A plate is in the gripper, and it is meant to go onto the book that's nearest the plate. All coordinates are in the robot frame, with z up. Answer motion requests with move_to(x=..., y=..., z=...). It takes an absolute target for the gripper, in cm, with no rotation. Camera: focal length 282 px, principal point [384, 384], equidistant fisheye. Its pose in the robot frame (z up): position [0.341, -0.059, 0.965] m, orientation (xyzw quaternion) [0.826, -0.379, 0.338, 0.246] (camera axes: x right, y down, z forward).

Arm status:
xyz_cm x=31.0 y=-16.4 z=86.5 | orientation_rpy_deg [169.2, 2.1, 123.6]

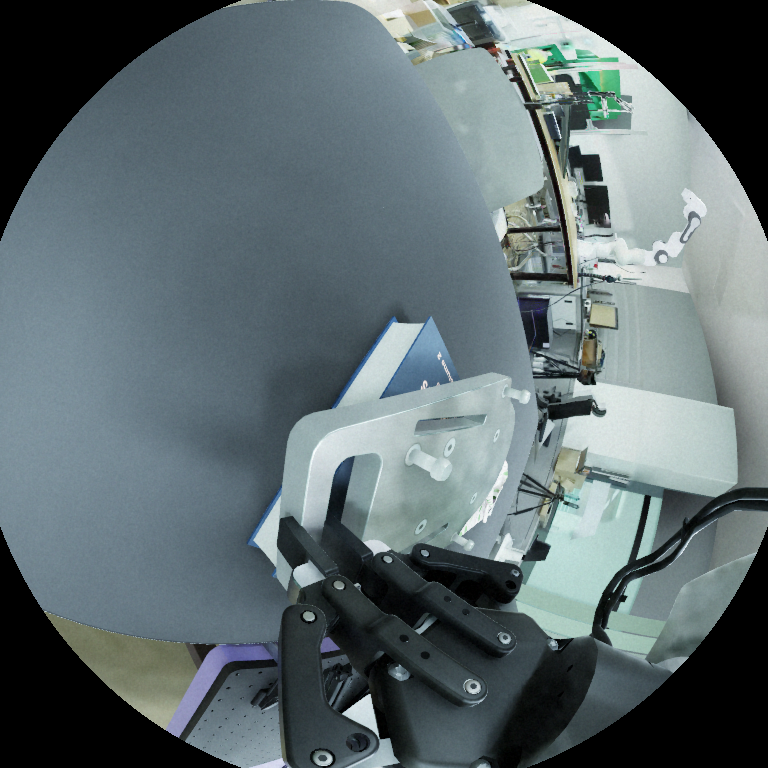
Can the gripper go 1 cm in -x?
move_to(x=30.0, y=-16.4, z=86.5)
